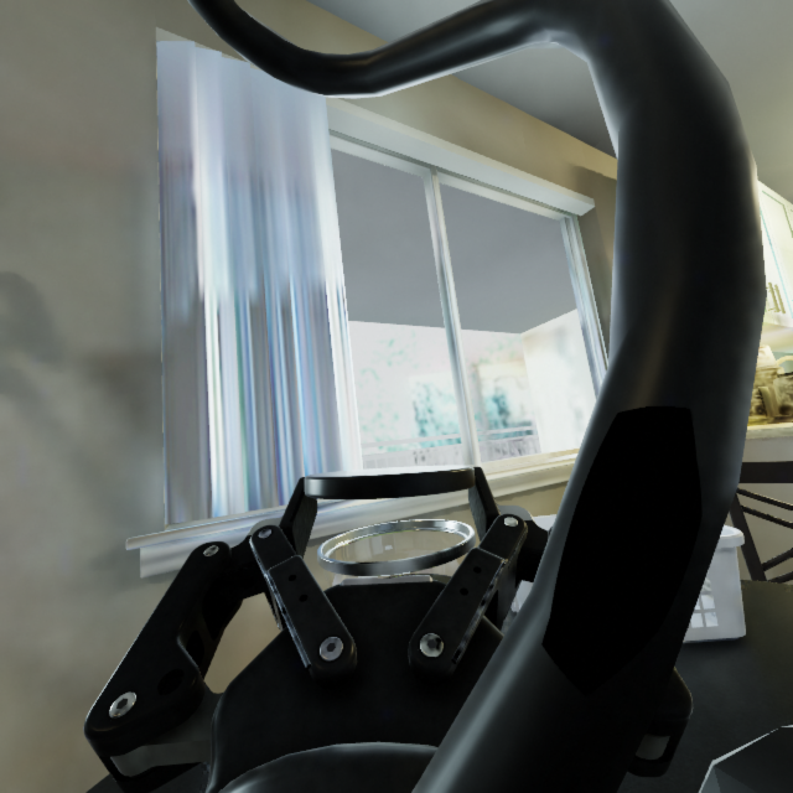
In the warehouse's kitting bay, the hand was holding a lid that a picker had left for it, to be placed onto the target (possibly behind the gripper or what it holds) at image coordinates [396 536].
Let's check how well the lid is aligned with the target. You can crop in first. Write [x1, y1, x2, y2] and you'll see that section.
[240, 340, 520, 620]
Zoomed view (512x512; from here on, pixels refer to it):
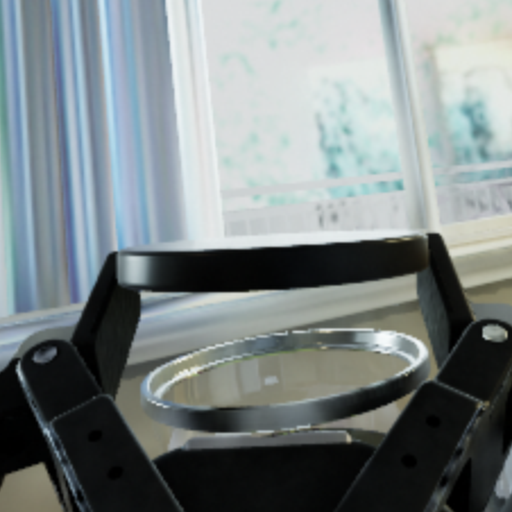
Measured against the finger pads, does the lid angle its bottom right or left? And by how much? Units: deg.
0.2 deg right
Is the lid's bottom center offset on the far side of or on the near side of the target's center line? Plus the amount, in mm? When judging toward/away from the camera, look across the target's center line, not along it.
Can't tell exactly from this view: somewhere between 12.0 mm to the near side and 1.0 mm to the near side. A closer look or another angle would help.
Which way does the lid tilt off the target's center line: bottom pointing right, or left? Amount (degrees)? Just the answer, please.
3.6 deg left
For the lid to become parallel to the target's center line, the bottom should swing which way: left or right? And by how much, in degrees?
3.6 deg right
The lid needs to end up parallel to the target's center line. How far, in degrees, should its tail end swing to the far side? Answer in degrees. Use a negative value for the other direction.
-0.9
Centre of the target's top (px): (284, 361)
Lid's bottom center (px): (274, 273)
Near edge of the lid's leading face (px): (277, 291)
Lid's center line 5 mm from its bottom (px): (273, 254)
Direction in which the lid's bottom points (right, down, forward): [0.06, 0.98, -0.17]
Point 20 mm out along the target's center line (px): (276, 284)
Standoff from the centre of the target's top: 23.4 mm
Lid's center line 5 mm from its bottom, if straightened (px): (272, 254)
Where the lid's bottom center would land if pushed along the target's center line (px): (285, 364)
